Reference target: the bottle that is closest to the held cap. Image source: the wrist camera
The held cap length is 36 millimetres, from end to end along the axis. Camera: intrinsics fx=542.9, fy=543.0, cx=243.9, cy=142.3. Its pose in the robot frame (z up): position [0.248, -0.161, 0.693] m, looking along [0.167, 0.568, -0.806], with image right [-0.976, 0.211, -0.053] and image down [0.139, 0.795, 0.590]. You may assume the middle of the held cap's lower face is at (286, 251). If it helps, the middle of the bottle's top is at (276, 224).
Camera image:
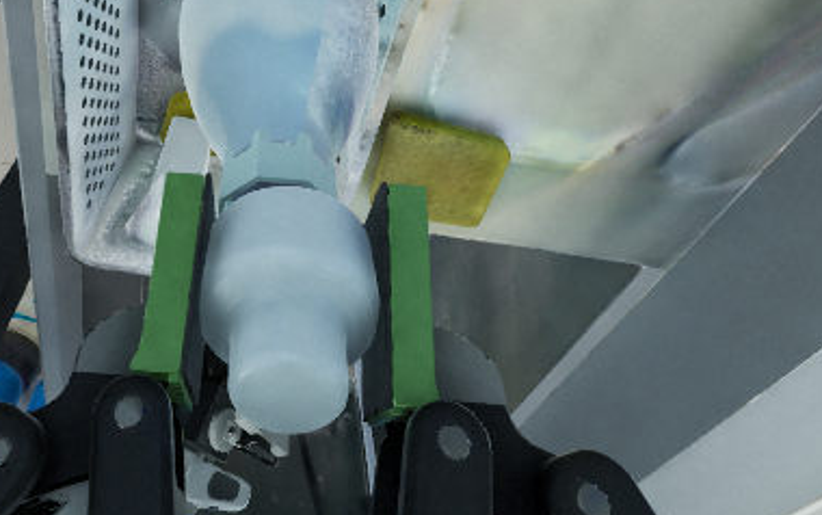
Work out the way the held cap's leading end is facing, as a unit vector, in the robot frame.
[0.02, 0.15, -0.99]
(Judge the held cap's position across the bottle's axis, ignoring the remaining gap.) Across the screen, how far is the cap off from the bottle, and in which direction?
2.3 mm to the right
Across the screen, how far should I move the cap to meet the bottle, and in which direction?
2.3 mm to the left
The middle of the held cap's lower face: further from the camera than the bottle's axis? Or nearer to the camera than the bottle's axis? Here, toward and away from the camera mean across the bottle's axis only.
nearer
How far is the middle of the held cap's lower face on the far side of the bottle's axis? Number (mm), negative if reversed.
-1.8
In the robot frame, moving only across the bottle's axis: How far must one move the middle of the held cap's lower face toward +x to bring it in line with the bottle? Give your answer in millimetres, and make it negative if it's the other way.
2.6
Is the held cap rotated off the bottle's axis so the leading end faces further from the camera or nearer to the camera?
further
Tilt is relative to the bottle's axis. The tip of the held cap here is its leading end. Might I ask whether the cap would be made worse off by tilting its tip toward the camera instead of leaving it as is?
No
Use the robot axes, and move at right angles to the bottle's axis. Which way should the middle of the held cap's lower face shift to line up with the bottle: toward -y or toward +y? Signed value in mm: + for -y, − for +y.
-1.4
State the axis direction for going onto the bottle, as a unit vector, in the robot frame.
[0.00, 0.00, -1.00]
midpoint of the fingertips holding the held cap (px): (289, 207)
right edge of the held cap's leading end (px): (368, 252)
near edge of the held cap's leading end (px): (287, 182)
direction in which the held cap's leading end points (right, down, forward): [0.06, -0.46, 0.88]
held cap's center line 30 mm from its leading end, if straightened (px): (288, 384)
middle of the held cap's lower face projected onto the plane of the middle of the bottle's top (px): (286, 218)
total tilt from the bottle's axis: 8 deg
